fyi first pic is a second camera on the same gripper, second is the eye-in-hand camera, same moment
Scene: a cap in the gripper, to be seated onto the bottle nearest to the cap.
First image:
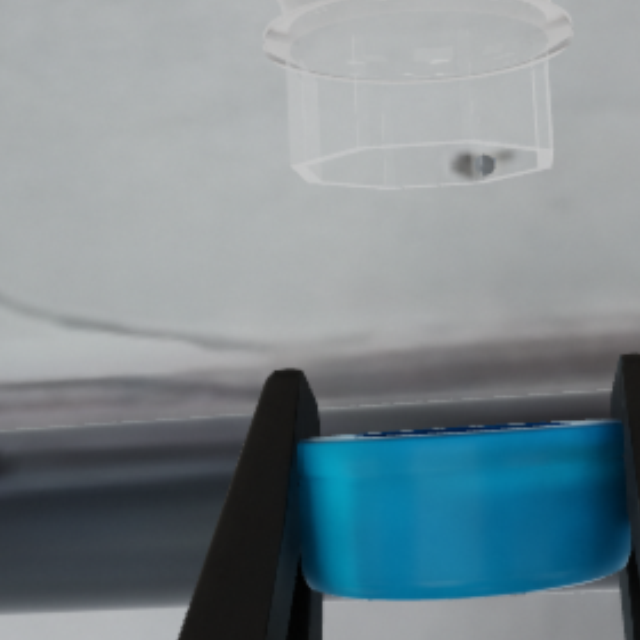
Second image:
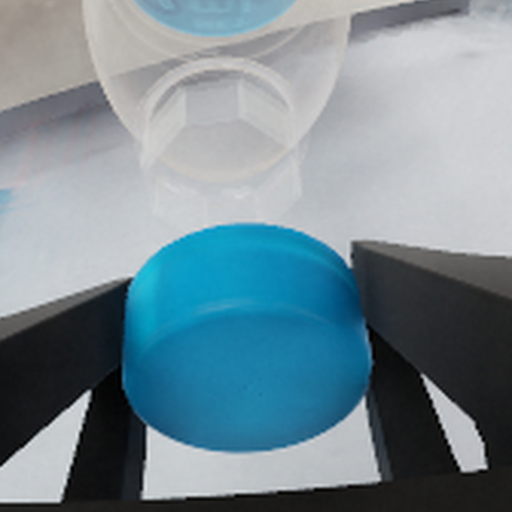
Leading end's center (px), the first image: (460, 429)
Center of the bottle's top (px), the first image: (426, 166)
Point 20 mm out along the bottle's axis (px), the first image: (436, 368)
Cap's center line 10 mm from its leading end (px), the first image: (466, 532)
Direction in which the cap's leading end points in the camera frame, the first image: [-0.06, -0.99, 0.13]
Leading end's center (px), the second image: (243, 310)
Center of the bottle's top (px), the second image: (223, 180)
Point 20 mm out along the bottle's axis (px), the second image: (226, 265)
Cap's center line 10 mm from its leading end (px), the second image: (246, 366)
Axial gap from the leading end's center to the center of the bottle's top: 26 mm
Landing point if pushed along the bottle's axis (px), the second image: (236, 193)
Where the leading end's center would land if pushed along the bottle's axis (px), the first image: (445, 170)
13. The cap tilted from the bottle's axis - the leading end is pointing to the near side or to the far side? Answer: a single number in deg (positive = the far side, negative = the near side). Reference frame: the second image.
1
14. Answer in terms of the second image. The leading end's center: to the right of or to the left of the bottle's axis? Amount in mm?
2 mm right
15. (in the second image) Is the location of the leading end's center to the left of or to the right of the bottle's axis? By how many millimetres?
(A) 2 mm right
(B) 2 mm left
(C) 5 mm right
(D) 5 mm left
A
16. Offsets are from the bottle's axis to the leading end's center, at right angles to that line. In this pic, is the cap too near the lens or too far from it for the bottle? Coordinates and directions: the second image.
Too far
